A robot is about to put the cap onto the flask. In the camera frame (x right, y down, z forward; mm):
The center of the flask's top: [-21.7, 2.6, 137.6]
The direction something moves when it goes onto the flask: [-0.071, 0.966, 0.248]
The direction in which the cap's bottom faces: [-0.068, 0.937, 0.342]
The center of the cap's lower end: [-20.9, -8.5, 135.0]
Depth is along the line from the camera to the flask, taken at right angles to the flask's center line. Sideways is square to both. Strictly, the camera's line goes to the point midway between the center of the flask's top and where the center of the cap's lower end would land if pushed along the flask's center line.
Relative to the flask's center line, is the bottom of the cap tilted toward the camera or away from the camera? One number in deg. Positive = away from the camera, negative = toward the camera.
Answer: 5.5

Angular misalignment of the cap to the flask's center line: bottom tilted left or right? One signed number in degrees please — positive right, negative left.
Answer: 1.0

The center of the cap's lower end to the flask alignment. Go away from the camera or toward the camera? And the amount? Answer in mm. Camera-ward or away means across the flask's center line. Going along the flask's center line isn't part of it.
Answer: Toward, 0.3 mm
